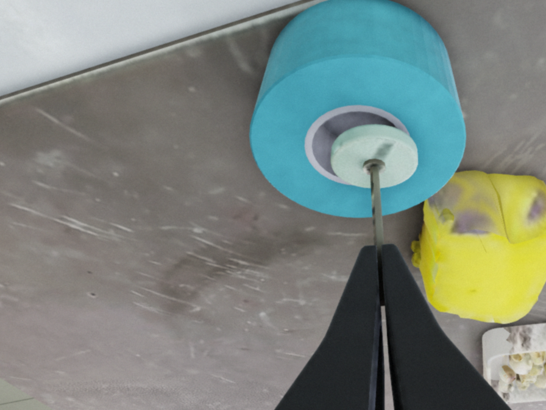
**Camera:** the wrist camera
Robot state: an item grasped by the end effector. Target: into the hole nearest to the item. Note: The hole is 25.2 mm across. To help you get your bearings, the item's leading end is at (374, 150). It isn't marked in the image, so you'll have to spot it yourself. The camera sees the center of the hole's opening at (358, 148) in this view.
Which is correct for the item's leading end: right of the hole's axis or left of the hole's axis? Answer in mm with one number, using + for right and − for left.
4.3

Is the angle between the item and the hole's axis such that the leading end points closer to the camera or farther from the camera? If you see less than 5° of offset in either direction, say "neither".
closer

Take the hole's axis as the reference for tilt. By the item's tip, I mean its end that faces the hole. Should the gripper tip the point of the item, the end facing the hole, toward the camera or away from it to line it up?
Away from it

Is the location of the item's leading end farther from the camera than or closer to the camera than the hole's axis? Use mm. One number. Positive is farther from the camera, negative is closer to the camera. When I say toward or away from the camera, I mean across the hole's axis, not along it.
-1.5

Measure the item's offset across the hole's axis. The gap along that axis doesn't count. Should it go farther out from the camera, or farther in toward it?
Farther out from the camera, 1.5 mm.
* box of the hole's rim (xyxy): [311, 111, 404, 180]
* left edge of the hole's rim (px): (311, 147)
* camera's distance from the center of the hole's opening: 13.8 cm
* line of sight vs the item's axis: 53°
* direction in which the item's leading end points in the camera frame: [0.00, -0.76, 0.65]
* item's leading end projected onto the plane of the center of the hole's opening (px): (374, 143)
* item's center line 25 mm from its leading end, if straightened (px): (375, 224)
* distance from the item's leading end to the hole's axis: 4.6 mm
